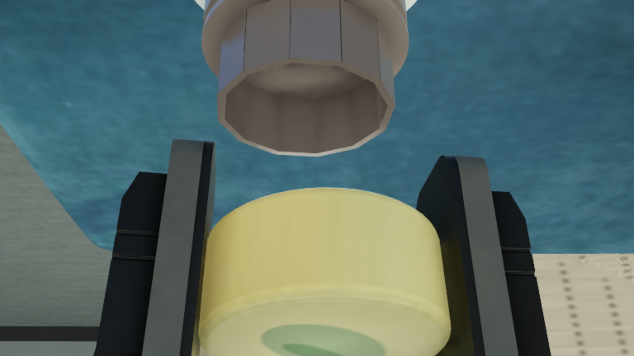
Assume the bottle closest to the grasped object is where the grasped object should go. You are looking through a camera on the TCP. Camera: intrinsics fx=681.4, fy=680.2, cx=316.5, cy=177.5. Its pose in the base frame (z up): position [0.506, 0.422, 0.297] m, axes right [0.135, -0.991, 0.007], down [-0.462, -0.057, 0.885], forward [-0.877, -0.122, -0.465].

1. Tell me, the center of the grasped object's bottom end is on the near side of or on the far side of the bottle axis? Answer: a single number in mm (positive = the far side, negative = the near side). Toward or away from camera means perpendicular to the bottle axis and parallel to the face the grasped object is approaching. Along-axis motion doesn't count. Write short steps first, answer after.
Leading end at [322, 247], bottle at [304, 112]
Gap along the axis ≈ 27.8 mm
Pushed straight on, it lands at [321, 113]
Its miss has a component of 0.6 px to the far side
Scale that way ≈ 2.84 px/mm
Offset = 0.6 / 2.84 = 0.2 mm
Answer: 0.2
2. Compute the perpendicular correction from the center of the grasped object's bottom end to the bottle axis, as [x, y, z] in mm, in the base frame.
[-0.2, 3.1, 0.0]
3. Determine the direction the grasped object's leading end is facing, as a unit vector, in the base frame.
[-0.11, 0.00, -0.99]
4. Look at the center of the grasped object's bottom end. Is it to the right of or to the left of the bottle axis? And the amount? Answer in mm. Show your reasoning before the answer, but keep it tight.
Leading end at [322, 247], bottle at [304, 112]
Gap along the axis ≈ 27.8 mm
Pushed straight on, it lands at [321, 113]
Its miss has a component of 16.2 px right
Scale that way ≈ 5.18 px/mm
Offset = 16.2 / 5.18 = 3.1 mm
Answer: right, 3.1 mm
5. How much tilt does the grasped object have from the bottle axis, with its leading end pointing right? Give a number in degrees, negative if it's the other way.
-1
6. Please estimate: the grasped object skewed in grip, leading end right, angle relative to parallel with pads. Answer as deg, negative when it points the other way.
0
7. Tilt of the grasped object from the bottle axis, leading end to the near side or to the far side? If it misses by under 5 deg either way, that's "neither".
far side
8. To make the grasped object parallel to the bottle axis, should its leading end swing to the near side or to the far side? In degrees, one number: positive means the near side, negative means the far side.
6
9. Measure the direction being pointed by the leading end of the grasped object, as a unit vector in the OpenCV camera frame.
[-0.02, -0.83, 0.56]
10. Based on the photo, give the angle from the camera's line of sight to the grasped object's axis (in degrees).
62 deg
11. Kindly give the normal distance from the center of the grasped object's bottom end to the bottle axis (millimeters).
3.1 mm
